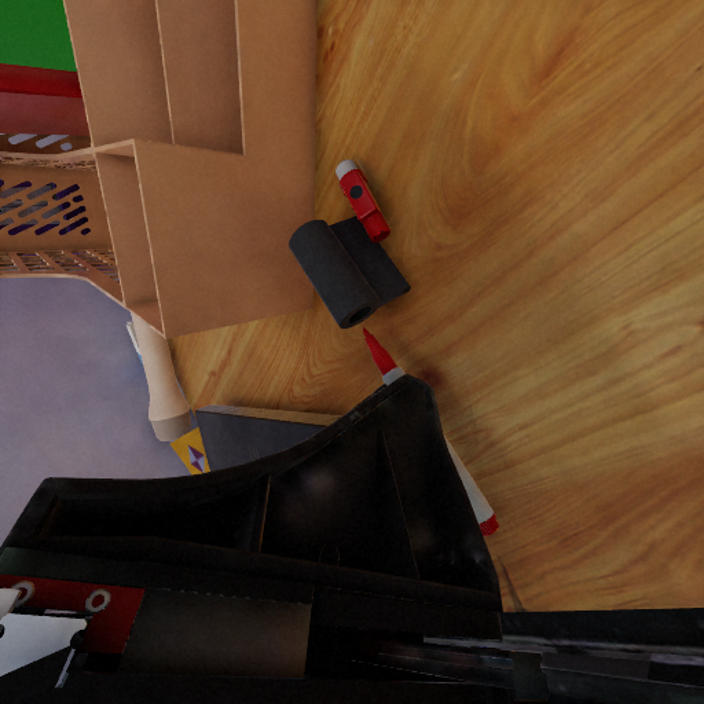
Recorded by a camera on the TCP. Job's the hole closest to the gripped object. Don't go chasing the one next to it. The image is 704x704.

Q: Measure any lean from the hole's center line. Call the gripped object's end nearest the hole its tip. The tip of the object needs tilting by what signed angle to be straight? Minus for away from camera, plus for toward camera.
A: +1.9°

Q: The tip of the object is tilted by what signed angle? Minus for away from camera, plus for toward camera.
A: -1.9°

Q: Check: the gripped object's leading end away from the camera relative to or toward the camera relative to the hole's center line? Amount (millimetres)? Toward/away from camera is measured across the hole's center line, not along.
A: 1 mm away

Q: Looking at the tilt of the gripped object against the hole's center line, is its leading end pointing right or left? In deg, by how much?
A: 0.9° right

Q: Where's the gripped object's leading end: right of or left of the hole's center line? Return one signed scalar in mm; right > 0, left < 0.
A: -2

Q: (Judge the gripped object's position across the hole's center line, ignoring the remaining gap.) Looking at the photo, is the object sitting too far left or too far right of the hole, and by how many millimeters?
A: Too far left, 2 mm

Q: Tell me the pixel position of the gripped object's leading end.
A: (363, 328)

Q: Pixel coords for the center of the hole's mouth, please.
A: (360, 314)

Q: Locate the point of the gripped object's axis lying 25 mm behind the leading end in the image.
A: (392, 374)

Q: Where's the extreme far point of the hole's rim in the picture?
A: (362, 318)

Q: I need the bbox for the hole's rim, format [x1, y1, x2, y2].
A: [348, 306, 371, 322]

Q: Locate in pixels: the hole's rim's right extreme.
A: (371, 307)

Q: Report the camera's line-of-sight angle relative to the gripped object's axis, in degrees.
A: 71.8

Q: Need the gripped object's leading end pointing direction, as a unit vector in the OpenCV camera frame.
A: [-0.50, -0.82, 0.27]

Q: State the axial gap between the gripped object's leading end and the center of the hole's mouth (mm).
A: 6

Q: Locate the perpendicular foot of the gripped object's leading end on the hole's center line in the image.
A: (367, 325)

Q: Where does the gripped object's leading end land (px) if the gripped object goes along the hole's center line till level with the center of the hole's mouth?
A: (356, 317)
